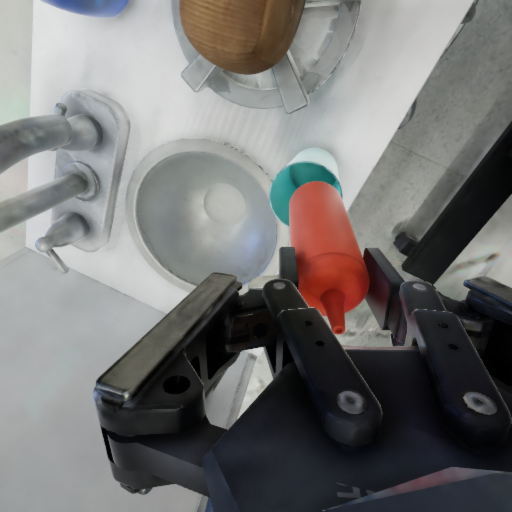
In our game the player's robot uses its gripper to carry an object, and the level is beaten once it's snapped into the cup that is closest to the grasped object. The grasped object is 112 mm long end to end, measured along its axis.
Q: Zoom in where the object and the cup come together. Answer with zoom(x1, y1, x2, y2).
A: zoom(200, 90, 470, 360)
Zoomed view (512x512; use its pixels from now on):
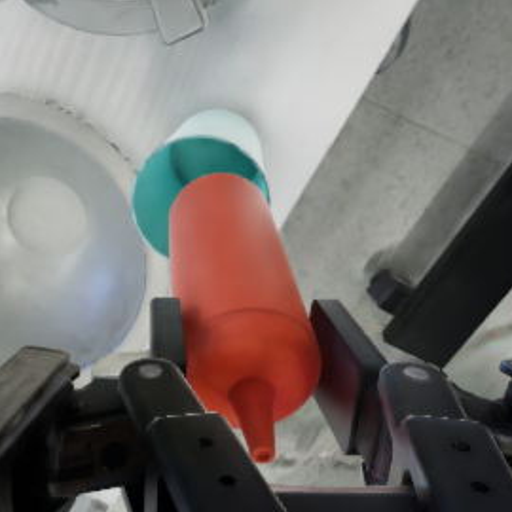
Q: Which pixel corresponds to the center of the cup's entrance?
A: (198, 204)
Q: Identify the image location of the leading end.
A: (218, 218)
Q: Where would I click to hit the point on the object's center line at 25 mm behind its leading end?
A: (224, 253)
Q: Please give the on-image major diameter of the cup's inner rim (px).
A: 134
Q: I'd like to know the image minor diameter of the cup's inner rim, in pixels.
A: 127
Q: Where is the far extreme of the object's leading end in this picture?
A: (205, 260)
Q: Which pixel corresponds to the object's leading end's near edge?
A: (232, 172)
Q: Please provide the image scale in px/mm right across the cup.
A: 2.9
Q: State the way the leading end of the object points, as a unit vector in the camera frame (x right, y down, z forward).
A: [0.06, -0.55, 0.83]
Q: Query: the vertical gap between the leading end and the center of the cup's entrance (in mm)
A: 5.1
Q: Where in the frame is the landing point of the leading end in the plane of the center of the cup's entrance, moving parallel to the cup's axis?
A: (219, 213)
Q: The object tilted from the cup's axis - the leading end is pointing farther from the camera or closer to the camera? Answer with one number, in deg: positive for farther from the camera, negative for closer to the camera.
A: -3
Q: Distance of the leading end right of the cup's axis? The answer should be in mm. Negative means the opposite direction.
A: +7.8
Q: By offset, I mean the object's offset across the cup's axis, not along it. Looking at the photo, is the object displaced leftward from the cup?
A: No
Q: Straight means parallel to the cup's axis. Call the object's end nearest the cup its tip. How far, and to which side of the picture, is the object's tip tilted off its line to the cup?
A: 10° to the left
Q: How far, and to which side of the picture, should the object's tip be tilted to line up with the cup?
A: 10° to the right
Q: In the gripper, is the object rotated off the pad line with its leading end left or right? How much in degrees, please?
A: 1 degree right
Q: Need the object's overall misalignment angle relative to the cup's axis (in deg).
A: 11
